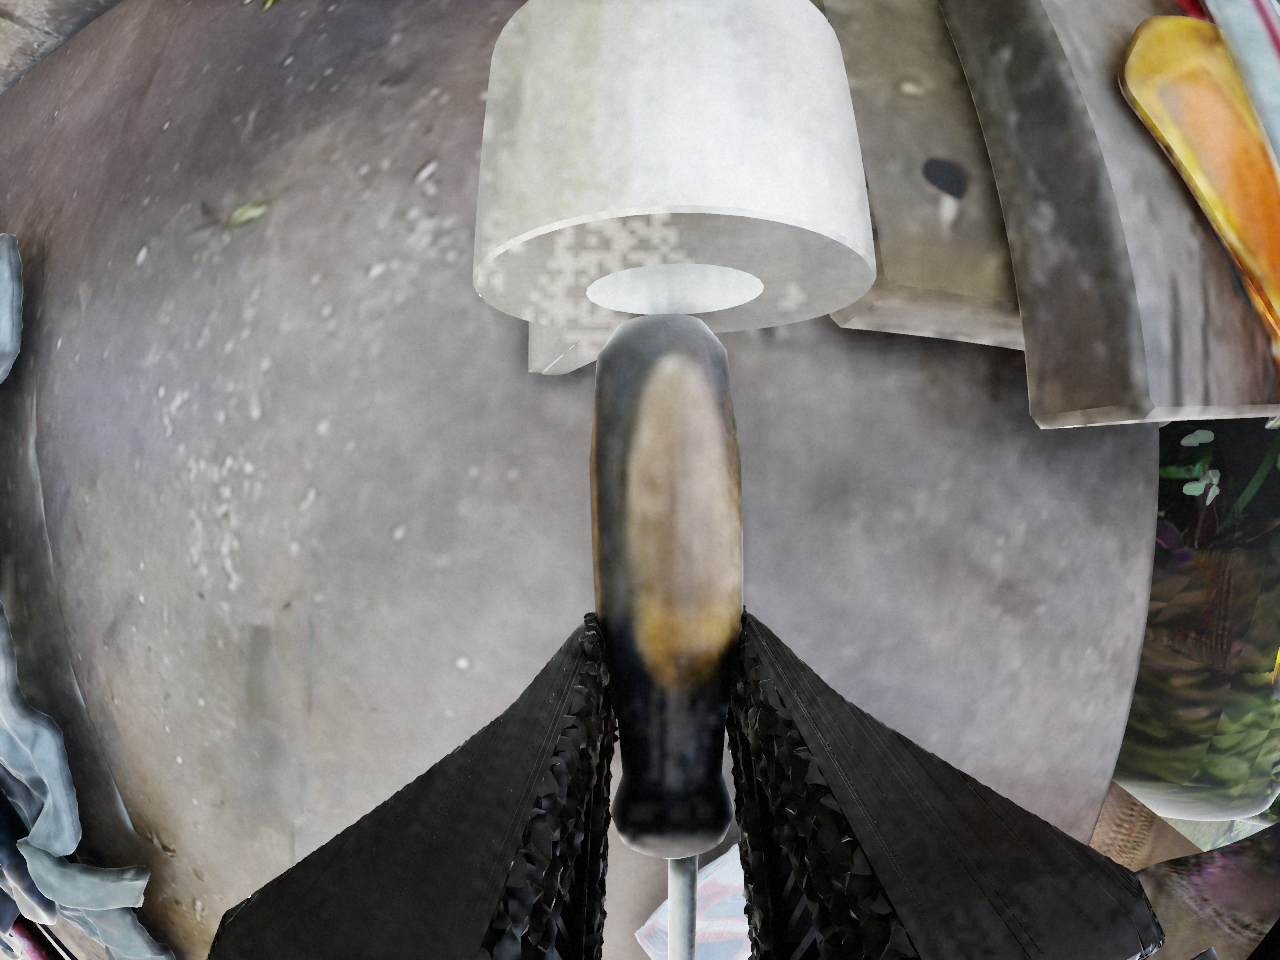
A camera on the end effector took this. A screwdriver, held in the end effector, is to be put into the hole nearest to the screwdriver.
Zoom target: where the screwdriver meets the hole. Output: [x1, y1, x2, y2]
[340, 190, 1030, 880]
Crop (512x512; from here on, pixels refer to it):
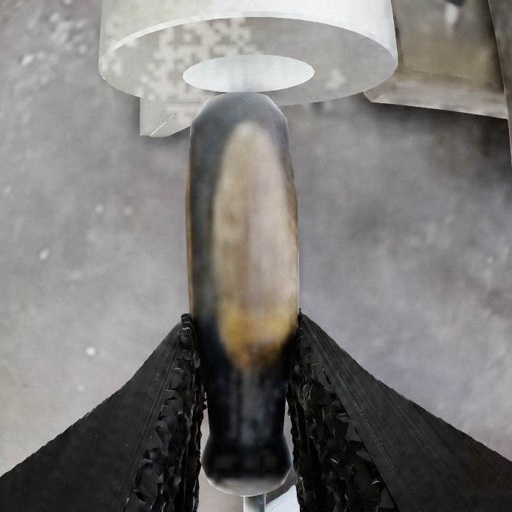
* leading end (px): (238, 98)
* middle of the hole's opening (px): (248, 76)
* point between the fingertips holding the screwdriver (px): (243, 334)
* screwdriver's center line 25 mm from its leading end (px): (241, 210)
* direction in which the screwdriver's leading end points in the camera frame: [-0.02, -1.00, 0.07]
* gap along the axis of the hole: 2.1 mm
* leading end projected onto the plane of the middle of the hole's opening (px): (238, 89)

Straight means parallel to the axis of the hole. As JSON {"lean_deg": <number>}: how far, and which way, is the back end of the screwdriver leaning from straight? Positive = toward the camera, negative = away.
{"lean_deg": 6}

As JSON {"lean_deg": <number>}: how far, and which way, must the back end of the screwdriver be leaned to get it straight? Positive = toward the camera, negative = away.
{"lean_deg": -6}

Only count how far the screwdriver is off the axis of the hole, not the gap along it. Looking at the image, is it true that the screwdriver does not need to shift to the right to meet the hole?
No

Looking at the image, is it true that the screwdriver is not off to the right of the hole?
Yes

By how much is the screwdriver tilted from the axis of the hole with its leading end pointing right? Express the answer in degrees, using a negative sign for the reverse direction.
-1

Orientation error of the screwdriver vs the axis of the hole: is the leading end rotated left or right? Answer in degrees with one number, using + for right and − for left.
-1

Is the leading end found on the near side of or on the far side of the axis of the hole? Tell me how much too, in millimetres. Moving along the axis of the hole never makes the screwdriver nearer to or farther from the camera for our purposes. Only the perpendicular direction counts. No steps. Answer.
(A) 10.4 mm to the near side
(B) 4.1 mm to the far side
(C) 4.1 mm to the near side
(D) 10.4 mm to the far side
D
